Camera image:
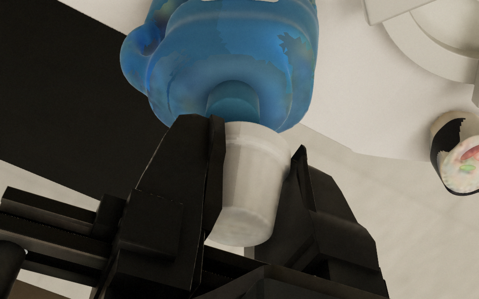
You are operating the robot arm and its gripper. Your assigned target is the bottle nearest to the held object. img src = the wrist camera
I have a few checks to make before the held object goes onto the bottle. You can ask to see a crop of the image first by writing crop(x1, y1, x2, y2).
crop(120, 40, 370, 290)
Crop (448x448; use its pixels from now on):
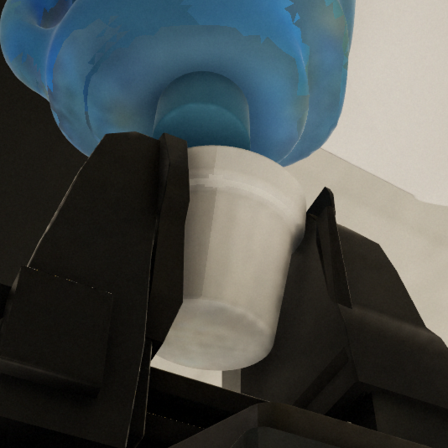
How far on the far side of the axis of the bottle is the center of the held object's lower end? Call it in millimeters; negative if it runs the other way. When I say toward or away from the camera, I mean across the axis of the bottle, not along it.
4
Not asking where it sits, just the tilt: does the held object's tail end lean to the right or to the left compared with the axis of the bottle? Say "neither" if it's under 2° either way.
left
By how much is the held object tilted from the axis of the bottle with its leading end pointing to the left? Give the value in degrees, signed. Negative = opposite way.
-6
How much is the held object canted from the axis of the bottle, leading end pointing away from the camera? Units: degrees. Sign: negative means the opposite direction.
-20
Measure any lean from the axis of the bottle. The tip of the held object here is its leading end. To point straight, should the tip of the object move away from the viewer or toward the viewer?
away
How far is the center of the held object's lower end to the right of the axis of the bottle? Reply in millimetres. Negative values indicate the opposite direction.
4
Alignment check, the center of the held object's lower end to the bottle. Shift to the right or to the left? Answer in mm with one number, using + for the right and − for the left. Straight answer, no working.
-4
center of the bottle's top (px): (200, 148)
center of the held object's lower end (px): (223, 198)
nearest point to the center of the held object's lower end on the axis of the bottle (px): (199, 173)
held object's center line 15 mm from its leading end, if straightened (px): (223, 256)
